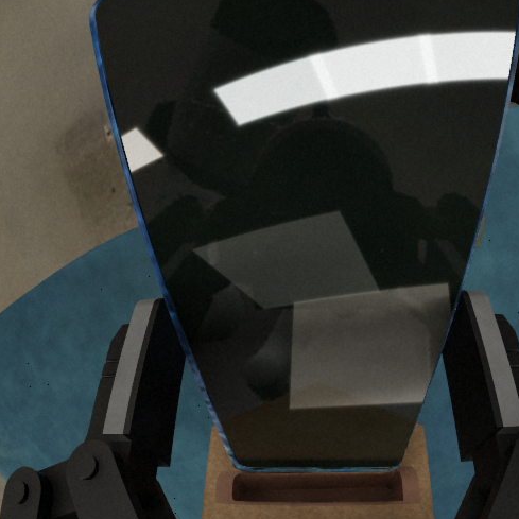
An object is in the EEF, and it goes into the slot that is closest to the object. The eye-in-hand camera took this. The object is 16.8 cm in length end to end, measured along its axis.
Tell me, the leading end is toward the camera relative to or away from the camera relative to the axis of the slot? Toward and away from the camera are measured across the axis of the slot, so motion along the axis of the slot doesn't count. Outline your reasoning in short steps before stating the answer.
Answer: Leading end at (315, 464), slot at (317, 486)
Gap along the axis ≈ 6.2 mm
Pushed straight in, it lands at (316, 469)
Its miss has a component of 17.2 px away from the camera
Scale that way ≈ 2.12 px/mm
Offset = 17.2 / 2.12 = 8.1 mm
Final answer: away

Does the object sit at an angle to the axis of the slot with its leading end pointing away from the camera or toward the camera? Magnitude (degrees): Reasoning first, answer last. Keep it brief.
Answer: If it were straight, the object would be seen about 19° from end-on
It's seen about 26° from end-on
Its back end leans 26 - 19 = 7° away from the camera, so its leading end points toward the camera
Final answer: toward, 7°

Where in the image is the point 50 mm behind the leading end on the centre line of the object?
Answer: (313, 395)

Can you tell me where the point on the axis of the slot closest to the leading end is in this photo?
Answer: (317, 482)
